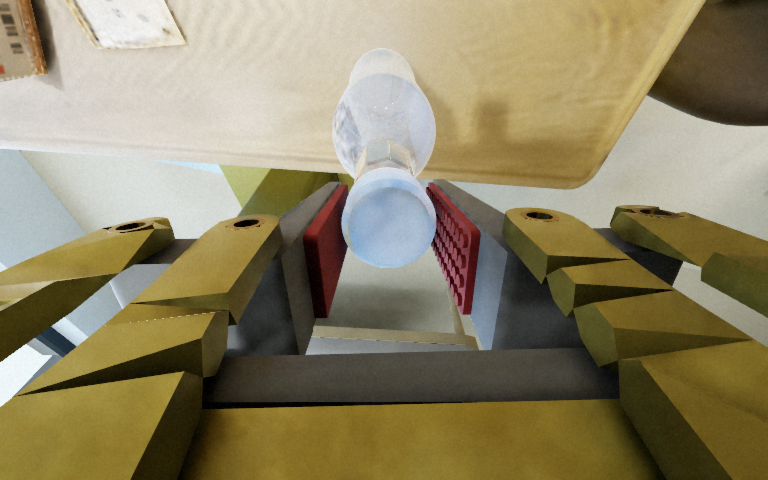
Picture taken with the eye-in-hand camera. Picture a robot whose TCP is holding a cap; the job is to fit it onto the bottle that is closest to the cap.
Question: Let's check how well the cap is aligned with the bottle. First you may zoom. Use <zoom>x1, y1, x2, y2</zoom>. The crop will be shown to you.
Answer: <zoom>310, 120, 460, 270</zoom>
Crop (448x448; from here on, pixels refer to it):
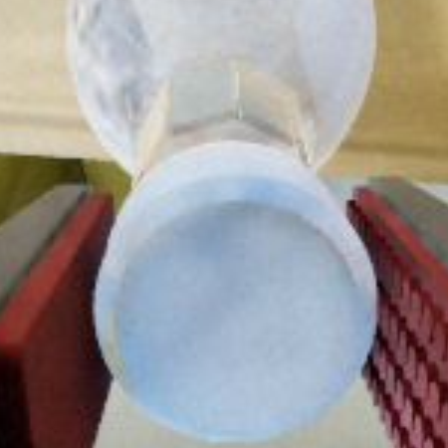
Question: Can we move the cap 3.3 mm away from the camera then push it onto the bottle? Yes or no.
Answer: No. That move goes the wrong way. Swing the cap's back end 17° away from the camera, pivoting on its leading end. Move the cap 3.3 mm towards the camera. Then guide it straight on.
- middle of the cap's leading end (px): (230, 263)
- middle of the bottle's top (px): (226, 199)
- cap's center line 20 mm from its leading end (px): (236, 314)
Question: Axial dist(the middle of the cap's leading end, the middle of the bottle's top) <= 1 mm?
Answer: no
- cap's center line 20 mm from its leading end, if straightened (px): (232, 361)
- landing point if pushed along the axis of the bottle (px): (229, 220)
